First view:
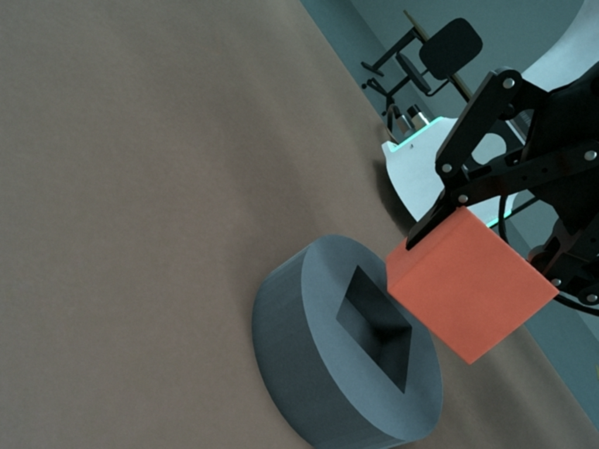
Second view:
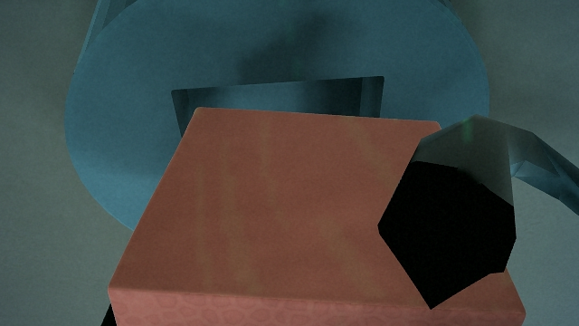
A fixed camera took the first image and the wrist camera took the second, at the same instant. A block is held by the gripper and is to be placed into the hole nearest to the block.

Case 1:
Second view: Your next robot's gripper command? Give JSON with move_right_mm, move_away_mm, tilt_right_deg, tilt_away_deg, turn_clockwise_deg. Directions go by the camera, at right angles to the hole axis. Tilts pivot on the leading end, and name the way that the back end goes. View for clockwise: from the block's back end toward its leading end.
{"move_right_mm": -6.6, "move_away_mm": 7.2, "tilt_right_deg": 7, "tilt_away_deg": 15, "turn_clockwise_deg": -3}
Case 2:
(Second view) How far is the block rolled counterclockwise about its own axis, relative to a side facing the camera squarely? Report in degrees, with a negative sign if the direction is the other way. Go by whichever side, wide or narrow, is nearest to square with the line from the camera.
-1
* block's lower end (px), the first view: (422, 305)
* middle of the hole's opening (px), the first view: (378, 323)
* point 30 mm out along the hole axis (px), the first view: (418, 303)
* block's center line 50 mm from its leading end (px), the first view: (485, 249)
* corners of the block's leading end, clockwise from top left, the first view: (385, 257), (450, 315), (469, 365), (386, 291)
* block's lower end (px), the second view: (312, 209)
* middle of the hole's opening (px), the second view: (283, 157)
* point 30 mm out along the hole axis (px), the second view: (291, 233)
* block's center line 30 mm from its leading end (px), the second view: (309, 291)
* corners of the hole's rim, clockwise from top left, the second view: (169, 90), (388, 74), (367, 206), (202, 220)
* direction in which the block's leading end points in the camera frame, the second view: [0.06, -0.54, 0.84]
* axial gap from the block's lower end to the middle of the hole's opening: 28.0 mm
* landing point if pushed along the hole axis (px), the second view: (301, 138)
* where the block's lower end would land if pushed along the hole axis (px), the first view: (386, 322)
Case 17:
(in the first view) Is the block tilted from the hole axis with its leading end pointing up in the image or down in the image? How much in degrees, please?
down, 14°
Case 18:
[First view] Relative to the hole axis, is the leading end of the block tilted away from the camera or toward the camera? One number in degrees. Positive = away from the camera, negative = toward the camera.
-9
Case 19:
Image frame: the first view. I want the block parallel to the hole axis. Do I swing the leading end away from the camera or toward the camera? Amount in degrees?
away, 9°
